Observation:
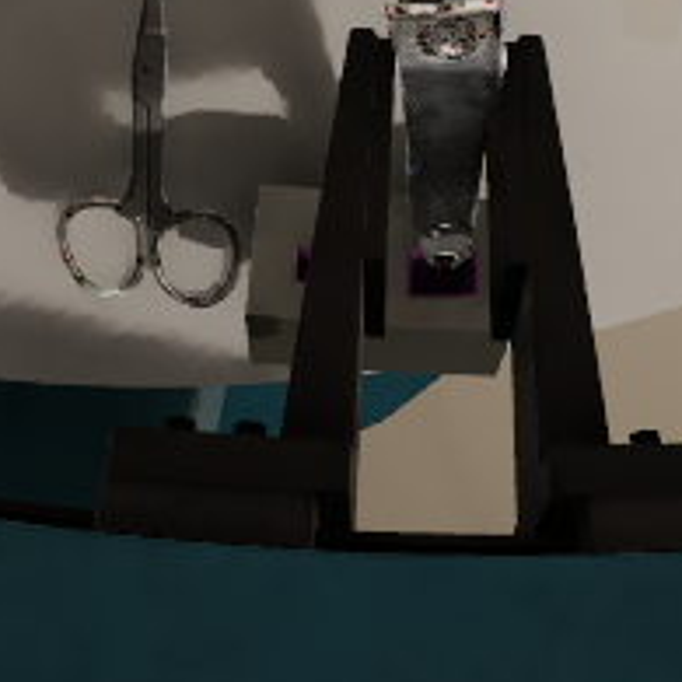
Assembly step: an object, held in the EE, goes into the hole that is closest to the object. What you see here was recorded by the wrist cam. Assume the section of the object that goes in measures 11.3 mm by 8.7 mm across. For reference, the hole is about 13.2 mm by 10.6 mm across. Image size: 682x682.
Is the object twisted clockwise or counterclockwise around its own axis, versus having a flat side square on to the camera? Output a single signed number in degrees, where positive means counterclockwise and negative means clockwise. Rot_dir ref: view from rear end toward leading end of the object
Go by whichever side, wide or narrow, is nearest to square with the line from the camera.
-1
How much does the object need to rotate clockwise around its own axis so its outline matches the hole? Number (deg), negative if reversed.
-3
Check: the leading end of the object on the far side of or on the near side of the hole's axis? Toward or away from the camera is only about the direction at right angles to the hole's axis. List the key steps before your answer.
Leading end at (444, 254), hole at (443, 273)
Gap along the axis ≈ 2.7 mm
Pushed straight in, it lands at (443, 260)
Its miss has a component of 12.1 px to the far side
Scale that way ≈ 4.34 px/mm
Offset = 12.1 / 4.34 = 2.8 mm
Answer: far side
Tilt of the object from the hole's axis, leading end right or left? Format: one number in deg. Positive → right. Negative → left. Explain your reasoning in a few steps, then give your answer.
Leading end at (444, 254)
50 mm back along its center line: (449, 92)
If it were straight, that would be at (480, 97)
The difference has a component of 31.4 px left
At about 6.29 px/mm, that's 31.4 / 6.29 = 5.0 mm
Its rear end leans asin(5.0 / 50) = 6° that way, so its leading end points right
Answer: 6
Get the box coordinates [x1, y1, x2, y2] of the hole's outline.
[409, 248, 476, 298]
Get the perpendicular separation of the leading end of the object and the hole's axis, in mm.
2.8 mm
